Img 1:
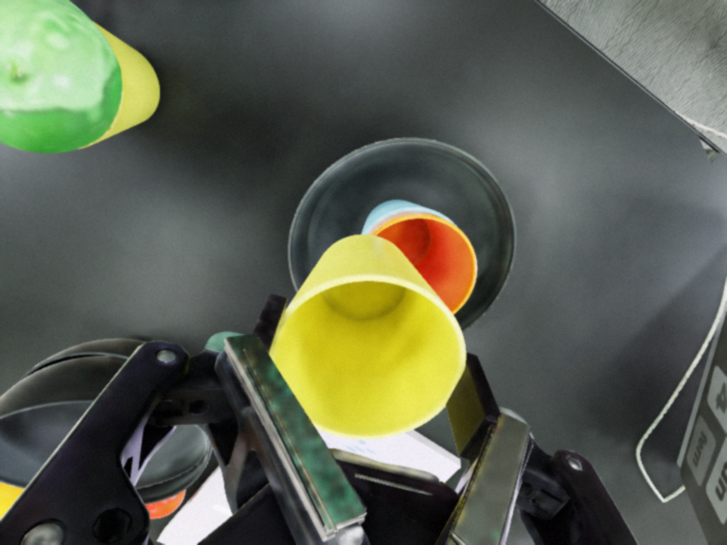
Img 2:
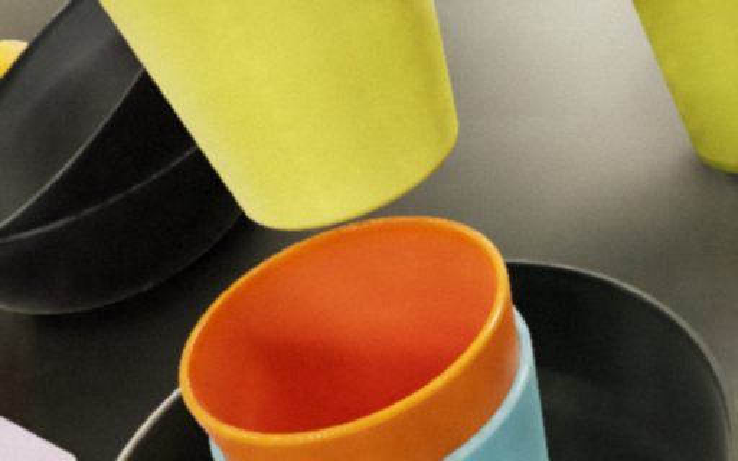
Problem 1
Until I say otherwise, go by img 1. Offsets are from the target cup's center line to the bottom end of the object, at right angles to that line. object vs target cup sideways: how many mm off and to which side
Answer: 31.1 mm, left
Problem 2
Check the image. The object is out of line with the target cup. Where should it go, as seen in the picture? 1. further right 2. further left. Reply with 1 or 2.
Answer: 1
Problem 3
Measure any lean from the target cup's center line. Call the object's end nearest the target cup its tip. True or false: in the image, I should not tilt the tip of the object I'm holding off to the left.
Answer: False
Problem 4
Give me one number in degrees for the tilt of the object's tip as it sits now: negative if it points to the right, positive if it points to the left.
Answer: -2°
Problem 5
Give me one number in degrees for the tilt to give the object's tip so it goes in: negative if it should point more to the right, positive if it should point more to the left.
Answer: +2°
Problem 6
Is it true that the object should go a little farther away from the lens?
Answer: Yes
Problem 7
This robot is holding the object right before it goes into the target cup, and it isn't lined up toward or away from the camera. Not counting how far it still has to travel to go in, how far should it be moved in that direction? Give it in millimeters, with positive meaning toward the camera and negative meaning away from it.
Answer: -15.9 mm
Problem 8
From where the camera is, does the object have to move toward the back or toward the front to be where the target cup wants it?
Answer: back
